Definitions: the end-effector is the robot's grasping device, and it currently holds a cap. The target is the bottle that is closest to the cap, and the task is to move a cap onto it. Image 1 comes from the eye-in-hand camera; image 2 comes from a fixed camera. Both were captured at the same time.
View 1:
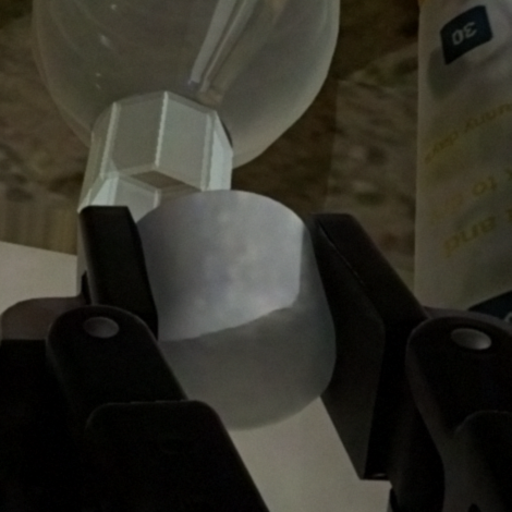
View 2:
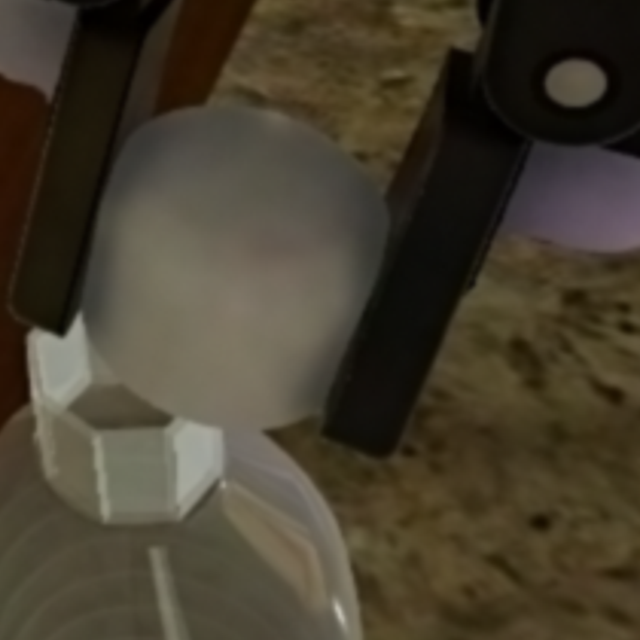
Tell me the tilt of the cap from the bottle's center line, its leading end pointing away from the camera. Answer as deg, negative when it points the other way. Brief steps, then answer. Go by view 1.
If it were straight, the cap would be seen about 46° from end-on
It's seen about 45° from end-on
Its rear end leans 46 - 45 = 1° toward the camera, so its leading end points away from the camera
=> 1

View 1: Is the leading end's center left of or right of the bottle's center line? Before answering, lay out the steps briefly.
Leading end at (214, 260), bottle at (151, 218)
Gap along the axis ≈ 9.5 mm
Pushed straight on, it lands at (217, 216)
Its miss has a component of 66.2 px right
Scale that way ≈ 6.56 px/mm
Offset = 66.2 / 6.56 = 10.1 mm
=> right

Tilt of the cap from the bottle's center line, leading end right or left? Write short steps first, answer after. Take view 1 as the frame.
Leading end at (214, 260)
20 mm back along its center line: (234, 365)
If it were straight, that would be at (205, 367)
The difference has a component of 28.0 px right
At about 7.67 px/mm, that's 28.0 / 7.67 = 3.7 mm
Its rear end leans asin(3.7 / 20) = 11° that way, so its leading end points left
=> left

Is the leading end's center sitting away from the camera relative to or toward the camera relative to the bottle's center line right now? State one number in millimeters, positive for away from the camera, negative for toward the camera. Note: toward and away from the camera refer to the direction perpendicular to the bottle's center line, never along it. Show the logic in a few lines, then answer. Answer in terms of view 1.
View 1: leading end at (214, 260), bottle at (151, 218)
View 2: leading end at (209, 317), bottle at (119, 359)
Let g be the gap along the axis, d the offset away from view 1's camera, and s the offset to the right in view 1
s ≈ 10.1 mm
In view 1 it looks 4.7 mm out along the axis: 0.7 g + 0.72 d - 0.03 s = 4.7
In view 2 it looks 4.4 mm out along the axis: 0.59 g - 0.76 d - 0.28 s = 4.4
Solving: g = 9.4 mm, d = -2.2 mm
=> -2.2

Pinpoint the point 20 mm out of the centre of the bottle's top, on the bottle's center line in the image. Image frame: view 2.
(108, 249)

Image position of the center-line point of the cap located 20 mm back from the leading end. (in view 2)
(246, 198)

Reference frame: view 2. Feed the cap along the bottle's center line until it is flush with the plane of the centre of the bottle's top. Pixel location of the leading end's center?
(210, 368)
